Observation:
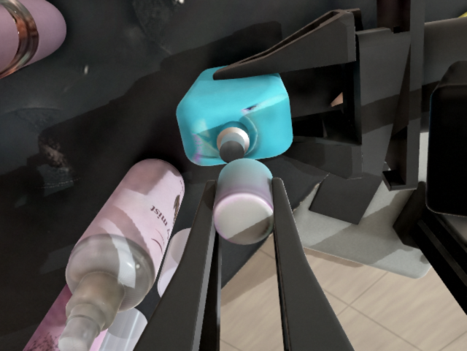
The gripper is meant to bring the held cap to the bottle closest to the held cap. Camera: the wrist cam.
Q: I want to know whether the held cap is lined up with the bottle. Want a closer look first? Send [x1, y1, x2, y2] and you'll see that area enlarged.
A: [160, 100, 310, 250]
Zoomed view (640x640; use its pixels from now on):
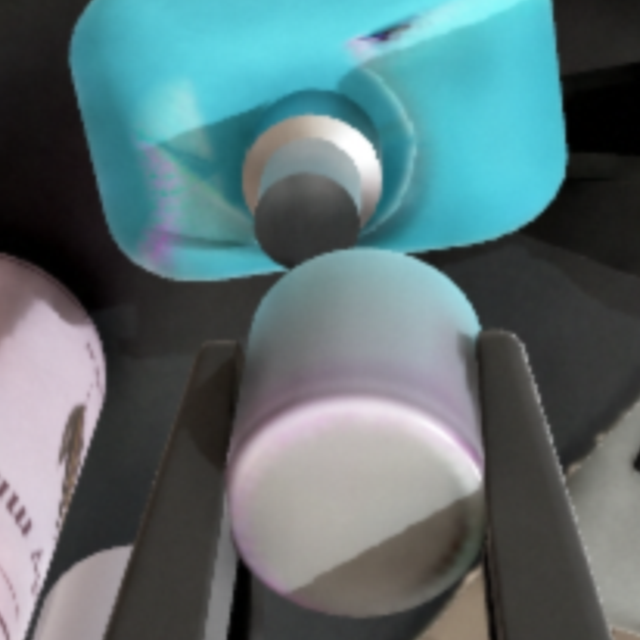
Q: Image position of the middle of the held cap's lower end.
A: [365, 353]
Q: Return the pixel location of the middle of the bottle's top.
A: [306, 223]
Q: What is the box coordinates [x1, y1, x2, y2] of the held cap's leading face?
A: [249, 248, 483, 450]
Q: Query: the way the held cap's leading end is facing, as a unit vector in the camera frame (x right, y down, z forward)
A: [0.06, -0.50, 0.87]
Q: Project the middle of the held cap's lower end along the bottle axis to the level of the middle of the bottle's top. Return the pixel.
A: [366, 312]
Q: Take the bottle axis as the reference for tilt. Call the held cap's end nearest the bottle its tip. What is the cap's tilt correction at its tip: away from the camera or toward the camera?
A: The tip needs 5° away from the camera.
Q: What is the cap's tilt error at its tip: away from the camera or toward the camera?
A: The tip is off by 5° toward the camera.
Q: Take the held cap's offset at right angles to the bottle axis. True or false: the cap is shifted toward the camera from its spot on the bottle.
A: False
